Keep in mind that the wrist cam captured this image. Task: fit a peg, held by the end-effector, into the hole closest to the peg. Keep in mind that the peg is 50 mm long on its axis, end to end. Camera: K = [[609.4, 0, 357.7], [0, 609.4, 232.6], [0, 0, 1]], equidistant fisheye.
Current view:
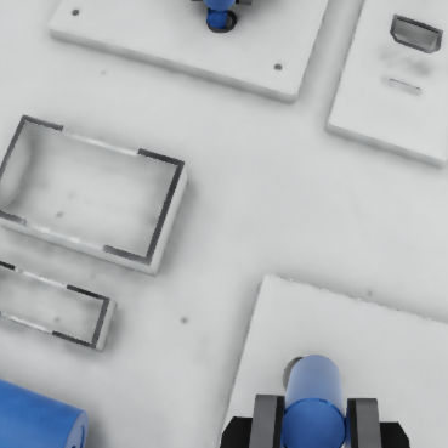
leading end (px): (315, 379)
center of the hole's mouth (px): (307, 379)
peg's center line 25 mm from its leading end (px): (314, 401)
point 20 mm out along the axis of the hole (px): (315, 378)
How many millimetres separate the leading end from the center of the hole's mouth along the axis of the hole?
Unclear from nearly end-on: about 4 to 26 mm. A look from the side would help.
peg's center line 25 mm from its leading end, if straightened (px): (328, 377)
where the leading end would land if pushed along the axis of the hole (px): (307, 379)
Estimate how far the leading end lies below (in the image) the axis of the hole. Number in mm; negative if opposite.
0.2
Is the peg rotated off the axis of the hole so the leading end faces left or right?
right
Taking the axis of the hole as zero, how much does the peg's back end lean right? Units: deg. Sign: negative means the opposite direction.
-8.3
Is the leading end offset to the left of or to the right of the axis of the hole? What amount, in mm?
0.2 mm right
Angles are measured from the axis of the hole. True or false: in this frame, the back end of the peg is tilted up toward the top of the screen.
False
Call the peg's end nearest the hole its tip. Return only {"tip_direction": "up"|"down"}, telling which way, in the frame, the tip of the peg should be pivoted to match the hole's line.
{"tip_direction": "down"}
